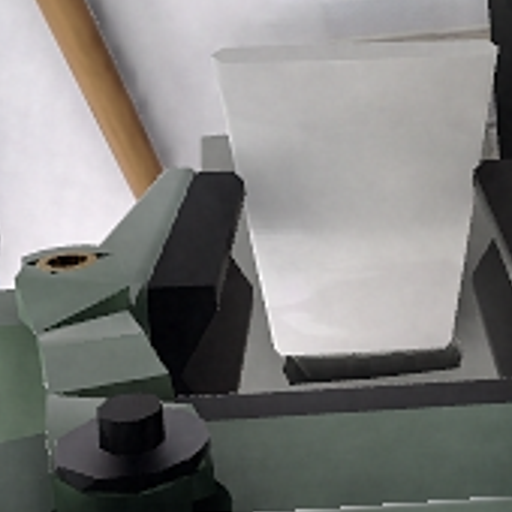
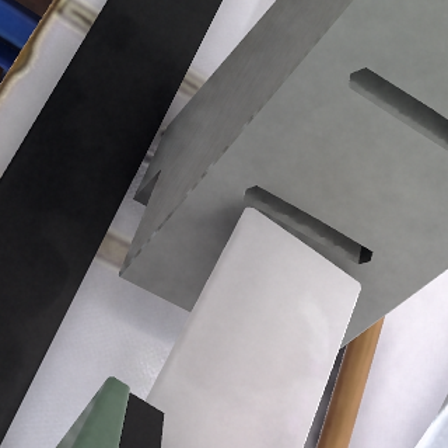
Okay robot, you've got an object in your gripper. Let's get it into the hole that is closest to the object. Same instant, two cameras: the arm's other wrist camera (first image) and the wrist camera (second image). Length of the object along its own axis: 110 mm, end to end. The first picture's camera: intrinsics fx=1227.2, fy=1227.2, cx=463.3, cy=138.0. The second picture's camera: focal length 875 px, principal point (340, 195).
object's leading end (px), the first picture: (363, 344)
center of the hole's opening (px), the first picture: (373, 361)
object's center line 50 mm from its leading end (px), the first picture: (361, 247)
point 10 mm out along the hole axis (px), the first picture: (367, 350)
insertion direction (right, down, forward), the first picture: [0.05, 0.39, 0.92]
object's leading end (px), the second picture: (304, 248)
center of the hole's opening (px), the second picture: (309, 226)
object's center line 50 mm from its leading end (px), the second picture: (228, 422)
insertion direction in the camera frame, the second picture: [0.14, -0.71, 0.69]
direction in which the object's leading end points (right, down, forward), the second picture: [0.29, -0.68, 0.67]
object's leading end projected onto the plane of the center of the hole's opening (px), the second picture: (308, 233)
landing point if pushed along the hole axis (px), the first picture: (366, 350)
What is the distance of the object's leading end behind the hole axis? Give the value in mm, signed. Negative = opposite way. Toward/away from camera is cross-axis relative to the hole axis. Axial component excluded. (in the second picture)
3
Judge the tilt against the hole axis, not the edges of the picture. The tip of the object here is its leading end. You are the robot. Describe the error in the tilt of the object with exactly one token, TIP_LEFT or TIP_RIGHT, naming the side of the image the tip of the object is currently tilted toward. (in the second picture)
TIP_RIGHT
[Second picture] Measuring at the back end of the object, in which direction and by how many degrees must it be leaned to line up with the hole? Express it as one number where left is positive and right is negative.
-9°
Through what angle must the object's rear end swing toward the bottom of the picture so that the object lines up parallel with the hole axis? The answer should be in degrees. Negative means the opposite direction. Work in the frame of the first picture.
6
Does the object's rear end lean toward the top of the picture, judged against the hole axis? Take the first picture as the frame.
yes
